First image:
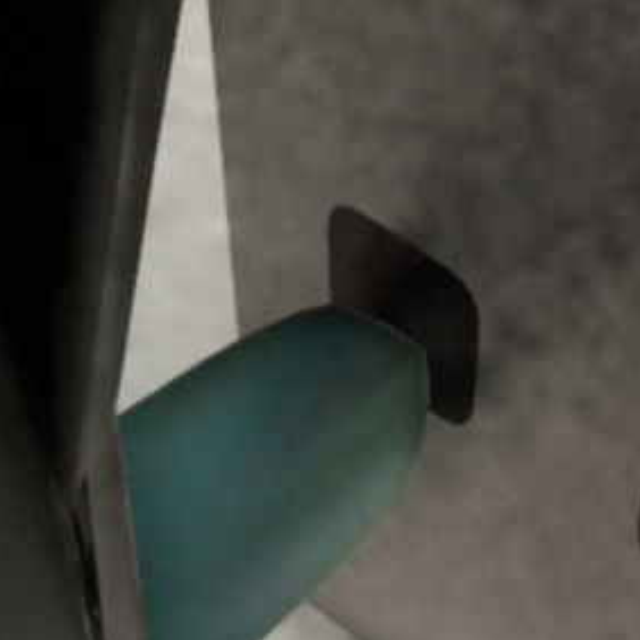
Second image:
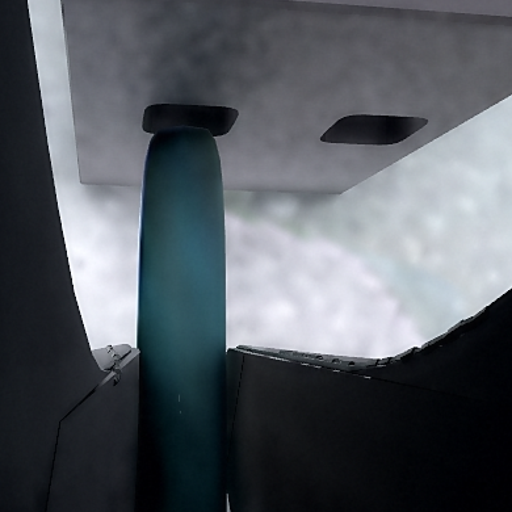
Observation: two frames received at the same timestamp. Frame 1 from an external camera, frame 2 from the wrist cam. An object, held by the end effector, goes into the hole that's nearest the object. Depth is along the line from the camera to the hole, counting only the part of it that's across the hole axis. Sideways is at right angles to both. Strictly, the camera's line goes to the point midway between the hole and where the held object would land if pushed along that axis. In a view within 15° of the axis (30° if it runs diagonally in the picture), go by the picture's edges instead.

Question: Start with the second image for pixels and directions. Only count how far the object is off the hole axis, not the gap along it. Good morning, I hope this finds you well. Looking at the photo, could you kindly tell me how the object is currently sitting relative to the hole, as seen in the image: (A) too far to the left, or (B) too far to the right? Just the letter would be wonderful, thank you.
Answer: A
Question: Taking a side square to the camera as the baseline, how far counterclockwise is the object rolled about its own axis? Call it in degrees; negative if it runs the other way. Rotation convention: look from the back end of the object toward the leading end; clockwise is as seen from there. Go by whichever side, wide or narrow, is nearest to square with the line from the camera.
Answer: +1
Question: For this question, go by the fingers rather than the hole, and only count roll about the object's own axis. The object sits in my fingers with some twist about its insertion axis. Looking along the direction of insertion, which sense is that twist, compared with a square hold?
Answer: Counterclockwise
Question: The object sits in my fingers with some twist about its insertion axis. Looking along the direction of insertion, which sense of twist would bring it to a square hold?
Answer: Clockwise
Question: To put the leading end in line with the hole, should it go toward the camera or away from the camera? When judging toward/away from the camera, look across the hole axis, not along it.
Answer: toward
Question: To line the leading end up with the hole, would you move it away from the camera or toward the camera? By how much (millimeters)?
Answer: toward, 5.9 mm
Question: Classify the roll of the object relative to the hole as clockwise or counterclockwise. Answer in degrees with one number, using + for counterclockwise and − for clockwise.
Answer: +7
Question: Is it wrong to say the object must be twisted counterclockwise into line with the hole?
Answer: Yes
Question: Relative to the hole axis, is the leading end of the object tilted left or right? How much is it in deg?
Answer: 0 degrees
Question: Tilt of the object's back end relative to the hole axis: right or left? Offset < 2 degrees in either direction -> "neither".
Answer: neither
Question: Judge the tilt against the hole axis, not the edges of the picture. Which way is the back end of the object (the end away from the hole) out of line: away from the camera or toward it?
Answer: Toward it
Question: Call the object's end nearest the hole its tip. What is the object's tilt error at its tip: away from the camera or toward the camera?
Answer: The tip is off by 10° away from the camera.
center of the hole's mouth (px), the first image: (401, 319)
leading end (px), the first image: (394, 373)
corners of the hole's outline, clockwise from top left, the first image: (327, 188), (485, 293), (470, 439), (329, 342)
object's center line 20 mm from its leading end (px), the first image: (203, 523)
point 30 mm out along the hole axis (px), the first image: (95, 607)
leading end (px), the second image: (184, 135)
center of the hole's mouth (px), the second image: (188, 121)
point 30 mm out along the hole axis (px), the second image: (185, 322)
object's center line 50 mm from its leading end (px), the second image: (181, 461)
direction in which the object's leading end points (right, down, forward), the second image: [0.00, -0.97, 0.23]
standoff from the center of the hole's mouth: 0.6 mm
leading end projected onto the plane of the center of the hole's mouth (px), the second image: (184, 131)
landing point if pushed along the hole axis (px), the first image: (399, 367)
